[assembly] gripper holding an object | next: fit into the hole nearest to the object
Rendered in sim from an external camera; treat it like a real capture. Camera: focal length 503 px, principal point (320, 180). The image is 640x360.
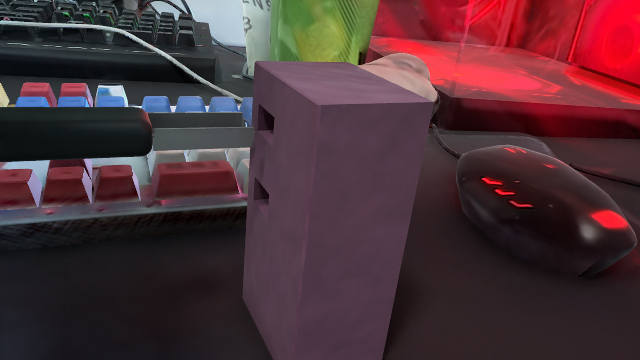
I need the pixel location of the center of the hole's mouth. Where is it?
(265, 124)

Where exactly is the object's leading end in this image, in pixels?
(248, 129)

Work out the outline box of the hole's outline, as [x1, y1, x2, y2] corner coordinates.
[257, 103, 274, 146]

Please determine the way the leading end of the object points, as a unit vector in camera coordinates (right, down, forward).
[0.89, -0.06, 0.45]

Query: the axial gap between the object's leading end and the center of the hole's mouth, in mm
4.3

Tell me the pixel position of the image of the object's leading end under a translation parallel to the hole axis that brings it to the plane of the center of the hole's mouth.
(263, 128)

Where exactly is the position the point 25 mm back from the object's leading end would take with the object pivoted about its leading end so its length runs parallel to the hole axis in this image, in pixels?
(156, 133)

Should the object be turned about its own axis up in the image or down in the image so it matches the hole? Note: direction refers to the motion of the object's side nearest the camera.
Up

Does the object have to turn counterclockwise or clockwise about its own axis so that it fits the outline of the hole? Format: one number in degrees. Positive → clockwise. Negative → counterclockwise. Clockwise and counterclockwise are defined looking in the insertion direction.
-6

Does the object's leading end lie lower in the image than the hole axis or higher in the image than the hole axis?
Lower

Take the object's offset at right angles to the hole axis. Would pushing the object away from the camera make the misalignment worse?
Yes

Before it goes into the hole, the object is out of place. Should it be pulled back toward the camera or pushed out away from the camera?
Pulled back

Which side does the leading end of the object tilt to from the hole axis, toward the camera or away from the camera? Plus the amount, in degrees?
1° away

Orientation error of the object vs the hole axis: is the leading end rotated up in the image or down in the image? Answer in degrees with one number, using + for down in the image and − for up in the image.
2

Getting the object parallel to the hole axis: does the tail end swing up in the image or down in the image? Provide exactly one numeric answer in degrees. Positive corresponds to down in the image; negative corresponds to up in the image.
2

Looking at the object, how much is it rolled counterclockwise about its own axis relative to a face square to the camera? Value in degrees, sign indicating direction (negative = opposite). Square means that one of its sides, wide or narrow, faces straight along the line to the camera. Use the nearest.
-25
